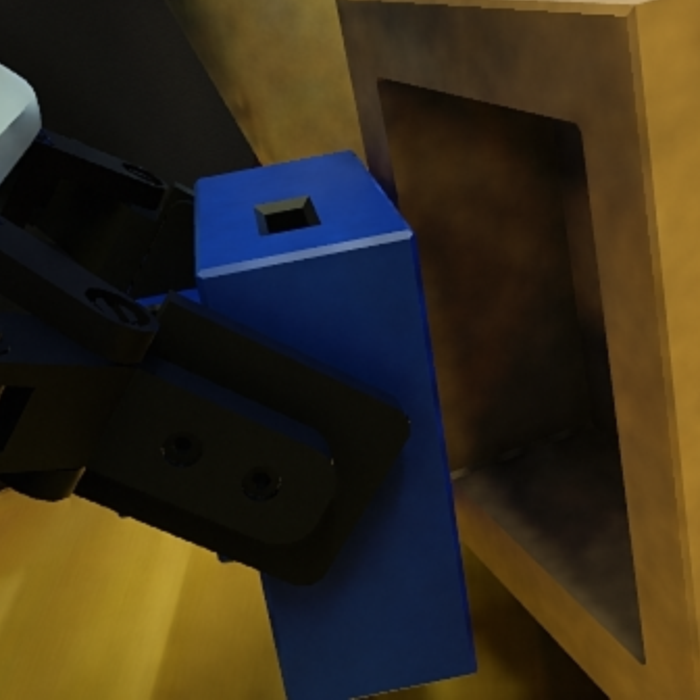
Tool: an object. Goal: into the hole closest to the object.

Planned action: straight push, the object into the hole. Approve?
Not yet. Swing the object's rear end 8 degrees down in the image and 10 degrees closer to the camera, pivoting on its leading end. Move the object 2.4 mm up in the image and 23.6 mm closer to the camera. Then push it straight in.

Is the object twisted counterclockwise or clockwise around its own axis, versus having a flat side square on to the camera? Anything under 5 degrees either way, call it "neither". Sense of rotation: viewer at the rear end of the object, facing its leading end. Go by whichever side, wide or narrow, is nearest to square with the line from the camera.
Clockwise
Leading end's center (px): (411, 390)
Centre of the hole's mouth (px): (498, 345)
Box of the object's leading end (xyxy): [354, 147, 479, 677]
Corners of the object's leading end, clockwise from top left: (354, 147), (416, 230), (479, 677), (409, 494)
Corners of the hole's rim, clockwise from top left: (375, 76), (580, 124), (646, 669), (449, 477)
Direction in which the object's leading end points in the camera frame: [0.98, -0.19, 0.03]
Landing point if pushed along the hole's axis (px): (456, 375)
